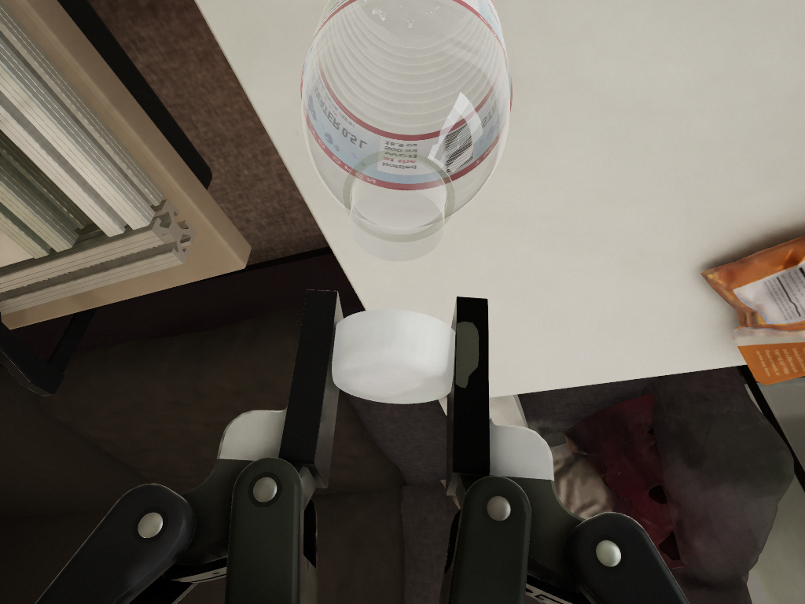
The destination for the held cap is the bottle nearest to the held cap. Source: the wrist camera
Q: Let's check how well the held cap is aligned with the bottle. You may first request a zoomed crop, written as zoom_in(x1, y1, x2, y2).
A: zoom_in(220, 130, 520, 430)
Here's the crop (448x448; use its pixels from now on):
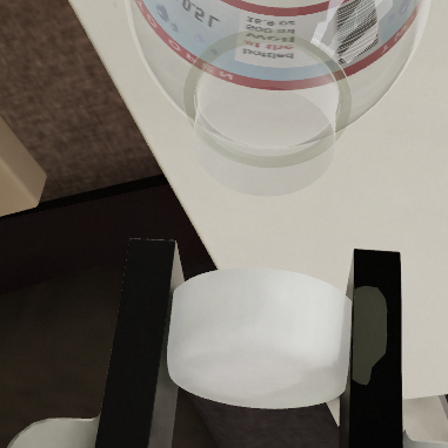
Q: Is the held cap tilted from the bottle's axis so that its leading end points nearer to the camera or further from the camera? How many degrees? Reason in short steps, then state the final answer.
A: If it were straight, the held cap would be seen about 52° from end-on
It's seen about 66° from end-on
Its rear end leans 66 - 52 = 14° further from the camera, so its leading end points nearer to the camera
=> Nearer, 14°
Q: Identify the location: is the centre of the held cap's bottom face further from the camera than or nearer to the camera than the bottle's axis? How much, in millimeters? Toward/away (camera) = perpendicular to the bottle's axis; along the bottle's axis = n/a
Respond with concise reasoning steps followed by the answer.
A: Leading end at (263, 309), bottle at (263, 144)
Gap along the axis ≈ 21.6 mm
Pushed straight on, it lands at (270, 209)
Its miss has a component of 63.4 px further from the camera
Scale that way ≈ 4.52 px/mm
Offset = 63.4 / 4.52 = 14.0 mm
=> Further, 14.0 mm
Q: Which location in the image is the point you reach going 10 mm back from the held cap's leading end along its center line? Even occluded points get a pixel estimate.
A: (258, 371)
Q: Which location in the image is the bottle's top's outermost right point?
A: (336, 150)
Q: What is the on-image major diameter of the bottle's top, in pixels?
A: 144 px
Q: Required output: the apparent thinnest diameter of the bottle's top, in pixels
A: 109 px
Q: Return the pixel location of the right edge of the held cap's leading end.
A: (356, 317)
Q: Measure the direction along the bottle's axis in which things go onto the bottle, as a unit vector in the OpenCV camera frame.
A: [0.05, -0.74, 0.67]
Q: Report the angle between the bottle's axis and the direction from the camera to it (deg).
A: 40°
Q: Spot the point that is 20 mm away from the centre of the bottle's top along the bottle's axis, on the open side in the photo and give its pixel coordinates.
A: (256, 237)
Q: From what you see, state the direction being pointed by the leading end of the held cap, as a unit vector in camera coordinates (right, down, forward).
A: [0.07, -0.88, 0.47]
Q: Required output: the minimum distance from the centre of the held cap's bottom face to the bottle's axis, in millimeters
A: 14.1 mm
